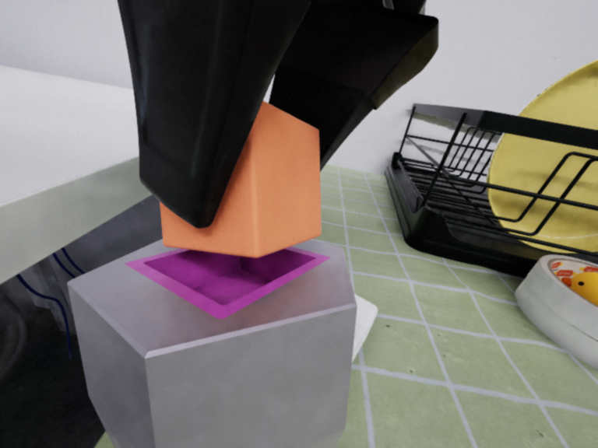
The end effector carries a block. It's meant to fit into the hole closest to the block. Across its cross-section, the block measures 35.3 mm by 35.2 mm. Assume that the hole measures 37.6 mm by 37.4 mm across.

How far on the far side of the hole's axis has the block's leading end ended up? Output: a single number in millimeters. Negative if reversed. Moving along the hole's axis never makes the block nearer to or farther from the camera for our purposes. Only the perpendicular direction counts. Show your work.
Leading end at (248, 241), hole at (234, 260)
Gap along the axis ≈ 5.5 mm
Pushed straight in, it lands at (249, 257)
Its miss has a component of 1.7 px to the far side
Scale that way ≈ 1.14 px/mm
Offset = 1.7 / 1.14 = 1.5 mm
Answer: 1.5
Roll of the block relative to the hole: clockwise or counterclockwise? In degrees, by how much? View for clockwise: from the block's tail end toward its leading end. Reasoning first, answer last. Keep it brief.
Across its leading end, its midline runs from (210, 238) to (296, 245)
Matched to the hole, that would run from (214, 237) to (293, 246)
So it's rolled about 6° counterclockwise
Answer: 6° counterclockwise
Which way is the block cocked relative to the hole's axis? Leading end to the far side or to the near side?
near side
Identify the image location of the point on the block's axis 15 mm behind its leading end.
(246, 193)
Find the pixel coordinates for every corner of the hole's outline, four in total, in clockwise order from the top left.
(141, 262), (239, 236), (317, 257), (224, 306)
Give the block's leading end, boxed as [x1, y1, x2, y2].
[161, 231, 322, 259]
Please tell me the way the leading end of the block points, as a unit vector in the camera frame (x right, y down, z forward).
[0.02, 0.99, 0.11]
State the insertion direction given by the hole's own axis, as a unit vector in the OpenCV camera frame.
[-0.04, 0.97, 0.23]
